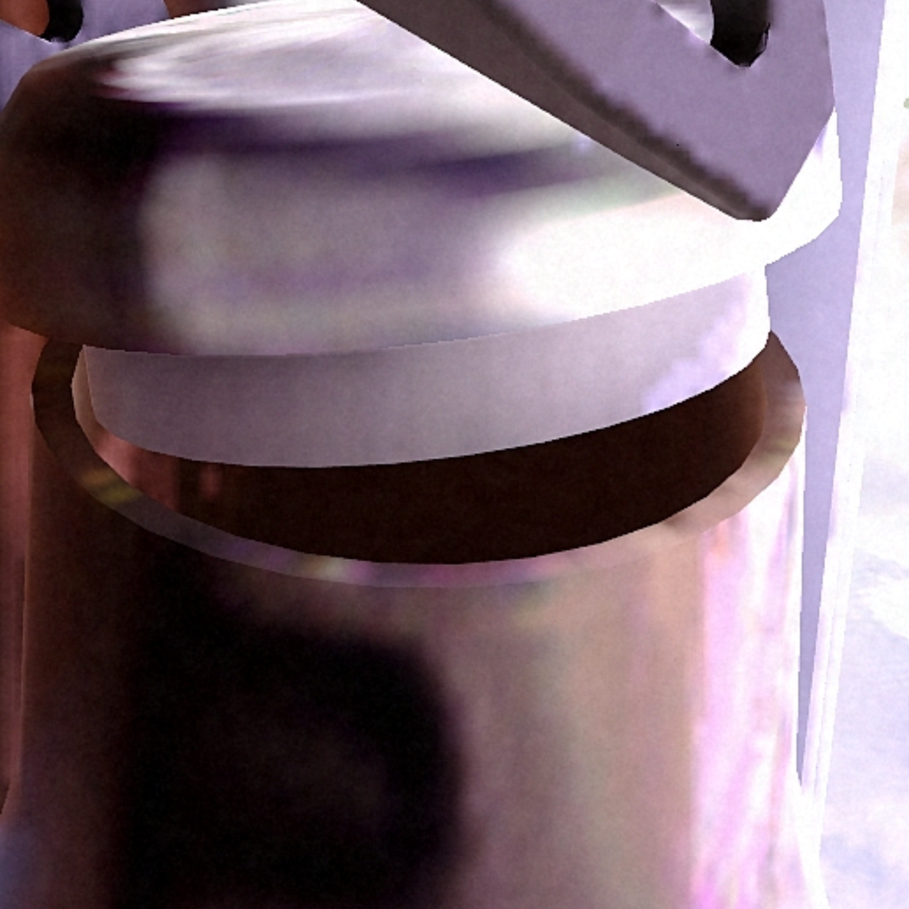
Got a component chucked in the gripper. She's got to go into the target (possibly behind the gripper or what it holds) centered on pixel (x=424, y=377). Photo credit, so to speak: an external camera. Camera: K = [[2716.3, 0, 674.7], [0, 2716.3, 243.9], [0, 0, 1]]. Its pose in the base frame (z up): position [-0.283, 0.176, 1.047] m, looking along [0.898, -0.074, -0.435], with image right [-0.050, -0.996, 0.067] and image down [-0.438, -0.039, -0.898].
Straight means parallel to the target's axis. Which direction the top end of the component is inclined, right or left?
It is inclined to the left.

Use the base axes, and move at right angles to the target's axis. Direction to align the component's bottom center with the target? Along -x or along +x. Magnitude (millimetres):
+x, 15.0 mm

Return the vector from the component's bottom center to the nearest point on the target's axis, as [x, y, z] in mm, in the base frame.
[15.0, 1.1, 0.0]

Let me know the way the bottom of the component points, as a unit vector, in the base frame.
[-0.22, -0.15, -0.97]

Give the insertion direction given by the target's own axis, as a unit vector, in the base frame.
[0.00, 0.00, -1.00]

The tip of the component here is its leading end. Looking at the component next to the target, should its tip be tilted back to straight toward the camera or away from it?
Its tip should be tilted back away from the camera.

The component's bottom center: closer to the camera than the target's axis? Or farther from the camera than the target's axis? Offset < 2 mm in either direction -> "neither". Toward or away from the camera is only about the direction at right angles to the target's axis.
Closer
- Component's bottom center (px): (433, 356)
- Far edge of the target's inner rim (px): (429, 227)
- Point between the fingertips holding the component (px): (439, 142)
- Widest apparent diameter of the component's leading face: 680 px
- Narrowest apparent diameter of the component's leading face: 182 px
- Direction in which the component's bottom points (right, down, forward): [0.09, 0.97, 0.24]
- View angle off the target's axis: 61°
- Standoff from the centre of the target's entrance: 10.6 mm
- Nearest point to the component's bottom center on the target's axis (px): (426, 286)
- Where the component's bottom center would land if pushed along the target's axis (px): (430, 450)
